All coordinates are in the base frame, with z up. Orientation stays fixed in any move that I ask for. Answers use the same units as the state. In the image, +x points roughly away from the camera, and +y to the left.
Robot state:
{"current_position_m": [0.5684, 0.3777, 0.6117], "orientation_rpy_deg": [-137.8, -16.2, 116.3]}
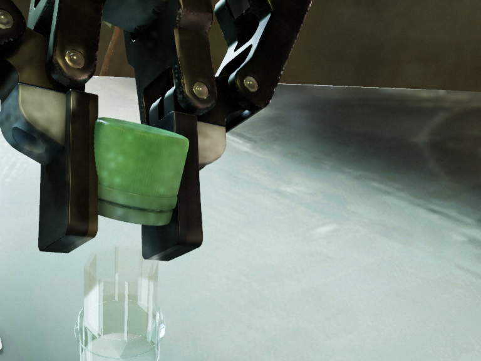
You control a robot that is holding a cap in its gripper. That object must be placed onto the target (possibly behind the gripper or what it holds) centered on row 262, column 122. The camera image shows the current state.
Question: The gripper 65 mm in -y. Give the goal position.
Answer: [0.5684, 0.3127, 0.6117]
